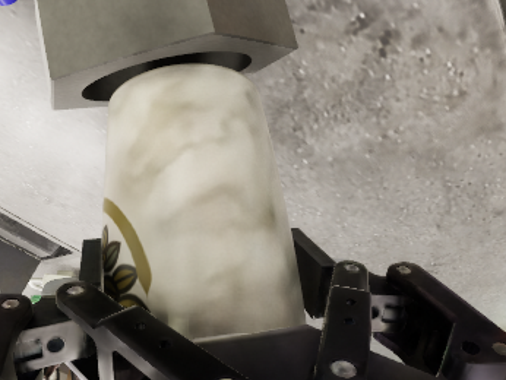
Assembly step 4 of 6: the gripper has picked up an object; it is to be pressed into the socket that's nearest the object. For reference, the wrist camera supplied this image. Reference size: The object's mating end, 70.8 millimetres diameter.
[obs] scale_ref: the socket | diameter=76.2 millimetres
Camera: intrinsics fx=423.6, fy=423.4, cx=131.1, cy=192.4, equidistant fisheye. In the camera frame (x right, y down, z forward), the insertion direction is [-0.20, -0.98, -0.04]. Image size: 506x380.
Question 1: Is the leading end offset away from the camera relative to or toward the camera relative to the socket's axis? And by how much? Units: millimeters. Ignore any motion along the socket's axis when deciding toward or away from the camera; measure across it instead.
Unclear from this view: probably between 12.0 mm toward and 2.0 mm away. I'd look again from closer, or from another side.

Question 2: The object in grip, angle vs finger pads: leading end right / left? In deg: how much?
0°

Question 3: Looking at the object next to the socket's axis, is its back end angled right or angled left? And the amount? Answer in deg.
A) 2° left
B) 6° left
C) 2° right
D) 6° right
B

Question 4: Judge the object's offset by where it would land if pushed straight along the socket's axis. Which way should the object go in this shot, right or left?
It should go left.

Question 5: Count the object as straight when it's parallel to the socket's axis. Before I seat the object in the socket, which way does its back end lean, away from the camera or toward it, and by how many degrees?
Toward the camera, by 19 degrees.

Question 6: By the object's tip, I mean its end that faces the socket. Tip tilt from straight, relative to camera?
19° away from the camera.
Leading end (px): [183, 100]
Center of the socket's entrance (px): [167, 79]
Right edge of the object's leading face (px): [255, 92]
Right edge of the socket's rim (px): [251, 63]
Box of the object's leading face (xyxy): [109, 60, 255, 129]
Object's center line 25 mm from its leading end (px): [188, 153]
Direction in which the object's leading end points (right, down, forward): [-0.05, -0.96, 0.26]
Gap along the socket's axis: 10.8 mm
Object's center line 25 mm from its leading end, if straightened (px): [195, 156]
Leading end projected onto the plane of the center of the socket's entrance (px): [178, 76]
